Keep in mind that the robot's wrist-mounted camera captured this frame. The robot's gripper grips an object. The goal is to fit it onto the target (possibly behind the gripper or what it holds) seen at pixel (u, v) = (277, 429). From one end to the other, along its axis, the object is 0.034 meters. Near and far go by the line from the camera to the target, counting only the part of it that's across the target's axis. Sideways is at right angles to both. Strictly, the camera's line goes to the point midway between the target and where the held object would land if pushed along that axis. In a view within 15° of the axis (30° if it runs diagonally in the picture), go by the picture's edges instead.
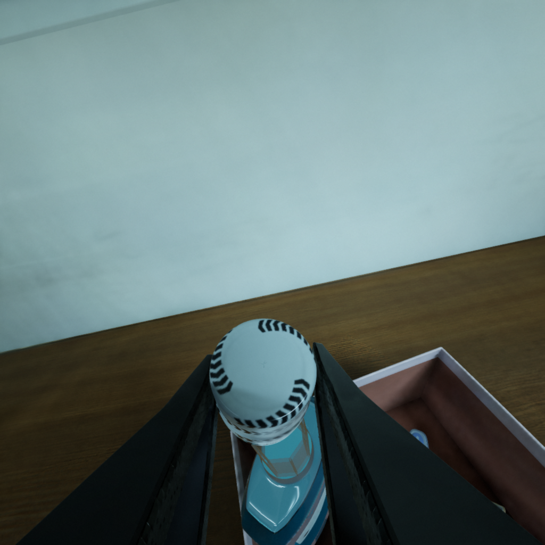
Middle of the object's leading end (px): (263, 395)
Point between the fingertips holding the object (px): (265, 361)
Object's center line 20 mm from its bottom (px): (263, 379)
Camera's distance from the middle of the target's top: 13.5 cm
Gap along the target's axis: 30.7 mm
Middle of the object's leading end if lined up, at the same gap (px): (264, 401)
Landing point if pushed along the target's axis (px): (276, 424)
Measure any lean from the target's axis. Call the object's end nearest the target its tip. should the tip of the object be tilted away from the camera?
no
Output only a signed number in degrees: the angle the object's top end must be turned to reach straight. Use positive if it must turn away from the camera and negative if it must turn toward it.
14
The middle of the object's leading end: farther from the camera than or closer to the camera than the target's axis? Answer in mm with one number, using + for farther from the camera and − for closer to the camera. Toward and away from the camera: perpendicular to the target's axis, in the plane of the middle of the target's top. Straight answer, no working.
2.1
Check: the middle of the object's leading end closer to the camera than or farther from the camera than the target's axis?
Farther
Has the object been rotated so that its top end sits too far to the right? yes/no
yes
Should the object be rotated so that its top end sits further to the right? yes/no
no
